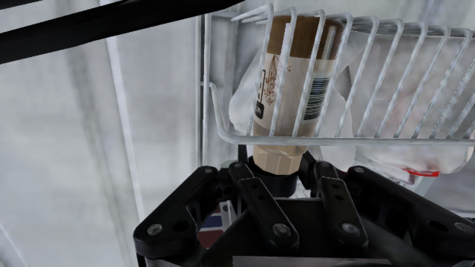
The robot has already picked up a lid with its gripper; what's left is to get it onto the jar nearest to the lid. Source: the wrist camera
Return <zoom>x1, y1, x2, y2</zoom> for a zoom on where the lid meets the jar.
<zoom>240, 90, 350, 200</zoom>
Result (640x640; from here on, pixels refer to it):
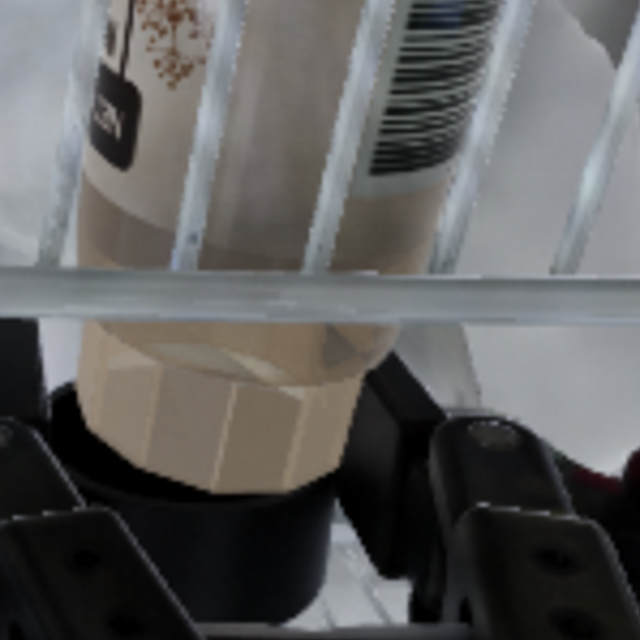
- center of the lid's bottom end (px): [180, 429]
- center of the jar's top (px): [209, 409]
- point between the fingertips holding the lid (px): [167, 363]
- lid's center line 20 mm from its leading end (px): [173, 549]
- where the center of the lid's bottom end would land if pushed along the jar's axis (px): [185, 405]
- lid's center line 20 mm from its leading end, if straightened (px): [157, 537]
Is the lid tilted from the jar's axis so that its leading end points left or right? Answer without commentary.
left
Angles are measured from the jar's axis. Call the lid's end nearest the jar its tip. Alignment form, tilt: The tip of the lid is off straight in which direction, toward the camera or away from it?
The tip is off straight by 6° away from the camera.
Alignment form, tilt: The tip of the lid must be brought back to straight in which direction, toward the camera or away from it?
The tip must be brought back 6° toward the camera.
